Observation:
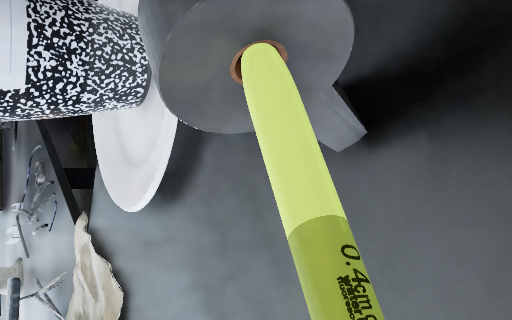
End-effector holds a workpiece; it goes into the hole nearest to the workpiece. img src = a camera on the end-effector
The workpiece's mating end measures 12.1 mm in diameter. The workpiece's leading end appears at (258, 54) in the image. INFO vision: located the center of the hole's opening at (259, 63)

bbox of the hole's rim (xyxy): [235, 44, 282, 82]
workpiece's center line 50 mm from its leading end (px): (316, 227)
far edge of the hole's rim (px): (266, 79)
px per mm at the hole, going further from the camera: 2.7
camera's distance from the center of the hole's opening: 16.1 cm
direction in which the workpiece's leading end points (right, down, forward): [-0.23, -0.79, 0.57]
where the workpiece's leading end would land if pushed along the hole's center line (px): (252, 42)
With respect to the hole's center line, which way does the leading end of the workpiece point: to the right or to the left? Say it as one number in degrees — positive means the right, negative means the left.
5
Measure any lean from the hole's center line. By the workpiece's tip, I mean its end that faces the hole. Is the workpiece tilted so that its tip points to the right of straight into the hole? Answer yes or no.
yes
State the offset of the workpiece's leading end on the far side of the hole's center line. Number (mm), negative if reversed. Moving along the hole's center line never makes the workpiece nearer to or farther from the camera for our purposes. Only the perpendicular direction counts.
-8.0
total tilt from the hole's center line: 5°
